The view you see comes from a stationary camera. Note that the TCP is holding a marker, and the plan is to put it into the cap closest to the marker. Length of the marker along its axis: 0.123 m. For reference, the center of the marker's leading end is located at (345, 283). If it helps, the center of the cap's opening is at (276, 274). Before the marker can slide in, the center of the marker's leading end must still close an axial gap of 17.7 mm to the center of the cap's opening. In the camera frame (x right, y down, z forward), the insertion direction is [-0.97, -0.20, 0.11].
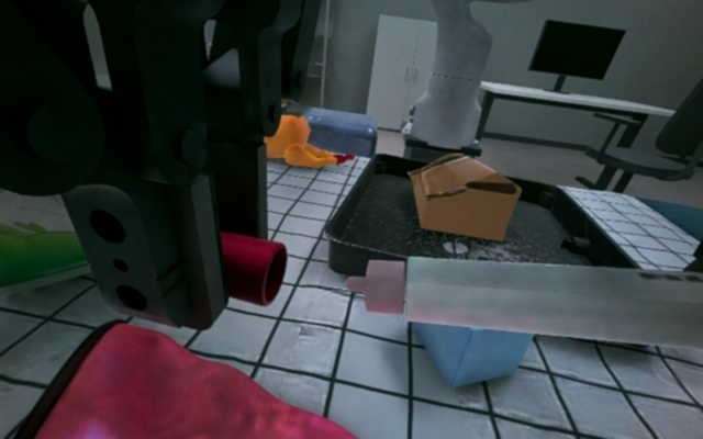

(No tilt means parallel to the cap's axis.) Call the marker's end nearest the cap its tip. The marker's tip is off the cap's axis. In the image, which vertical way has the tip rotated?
Down
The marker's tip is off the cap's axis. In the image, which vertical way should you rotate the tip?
Up
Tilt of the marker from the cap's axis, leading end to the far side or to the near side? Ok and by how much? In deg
far side, 8°
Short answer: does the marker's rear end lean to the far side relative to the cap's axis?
no
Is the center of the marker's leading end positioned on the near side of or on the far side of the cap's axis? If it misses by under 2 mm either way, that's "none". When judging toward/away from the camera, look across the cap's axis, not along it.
none
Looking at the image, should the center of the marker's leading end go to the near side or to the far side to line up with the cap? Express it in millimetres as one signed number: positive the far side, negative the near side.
-0.5
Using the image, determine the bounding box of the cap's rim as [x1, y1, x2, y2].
[264, 248, 286, 302]
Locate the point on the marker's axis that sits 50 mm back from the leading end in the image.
(570, 300)
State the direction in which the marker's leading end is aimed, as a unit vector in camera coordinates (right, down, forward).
[-0.98, -0.03, 0.22]
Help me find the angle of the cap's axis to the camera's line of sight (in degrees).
73°
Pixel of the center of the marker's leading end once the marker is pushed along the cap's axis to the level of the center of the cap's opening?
(278, 268)
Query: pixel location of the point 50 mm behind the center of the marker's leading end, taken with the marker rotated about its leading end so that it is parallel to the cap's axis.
(553, 330)
